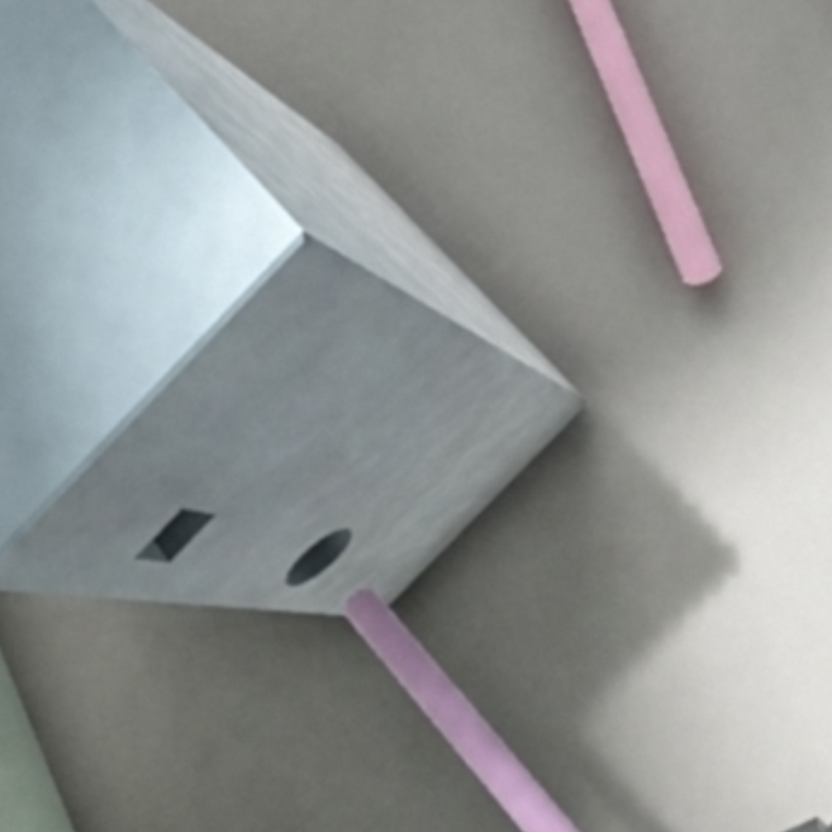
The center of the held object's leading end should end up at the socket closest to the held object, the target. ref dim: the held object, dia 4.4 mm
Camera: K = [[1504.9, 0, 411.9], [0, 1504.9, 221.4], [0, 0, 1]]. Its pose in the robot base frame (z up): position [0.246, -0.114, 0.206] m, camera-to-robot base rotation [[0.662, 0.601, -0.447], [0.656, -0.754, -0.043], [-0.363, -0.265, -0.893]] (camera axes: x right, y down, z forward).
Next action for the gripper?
Swing the held object's rear end 10.4 degrees away from the viewer, pivoting on its leading end. Then guide it straight in.

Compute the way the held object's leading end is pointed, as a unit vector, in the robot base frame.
[-0.99, -0.01, -0.17]

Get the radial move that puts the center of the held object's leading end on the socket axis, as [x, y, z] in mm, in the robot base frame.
[0.0, -0.2, 0.8]
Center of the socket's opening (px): (319, 557)
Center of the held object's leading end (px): (356, 598)
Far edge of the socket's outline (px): (327, 568)
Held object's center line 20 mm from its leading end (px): (457, 720)
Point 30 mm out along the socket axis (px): (476, 753)
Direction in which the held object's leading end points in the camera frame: [-0.60, -0.54, 0.59]
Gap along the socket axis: 6.8 mm
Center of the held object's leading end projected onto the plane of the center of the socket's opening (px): (322, 557)
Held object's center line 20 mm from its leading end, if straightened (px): (461, 729)
